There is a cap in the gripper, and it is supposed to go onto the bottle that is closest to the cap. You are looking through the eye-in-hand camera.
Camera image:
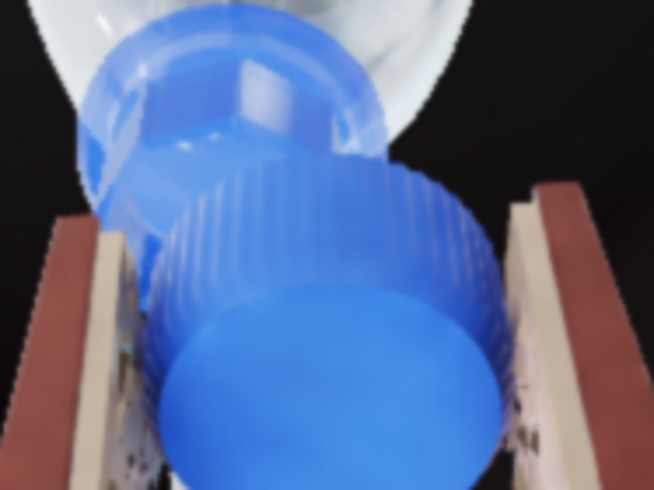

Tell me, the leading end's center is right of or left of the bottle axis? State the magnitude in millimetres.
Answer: Right, 9.3 mm

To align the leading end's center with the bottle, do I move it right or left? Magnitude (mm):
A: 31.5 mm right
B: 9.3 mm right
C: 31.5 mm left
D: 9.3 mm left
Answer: D

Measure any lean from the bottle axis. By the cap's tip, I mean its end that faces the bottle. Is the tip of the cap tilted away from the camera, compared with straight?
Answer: No

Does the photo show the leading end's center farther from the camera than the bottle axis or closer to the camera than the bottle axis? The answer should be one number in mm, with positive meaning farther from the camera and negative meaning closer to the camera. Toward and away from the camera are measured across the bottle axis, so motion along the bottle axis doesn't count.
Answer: -2.6

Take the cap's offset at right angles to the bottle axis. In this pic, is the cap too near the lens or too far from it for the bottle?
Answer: Too near
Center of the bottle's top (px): (224, 234)
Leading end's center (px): (325, 303)
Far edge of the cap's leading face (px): (316, 437)
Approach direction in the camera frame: [0.01, -0.56, 0.83]
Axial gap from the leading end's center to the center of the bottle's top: 15.5 mm
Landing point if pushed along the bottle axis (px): (325, 214)
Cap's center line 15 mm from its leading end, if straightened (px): (325, 405)
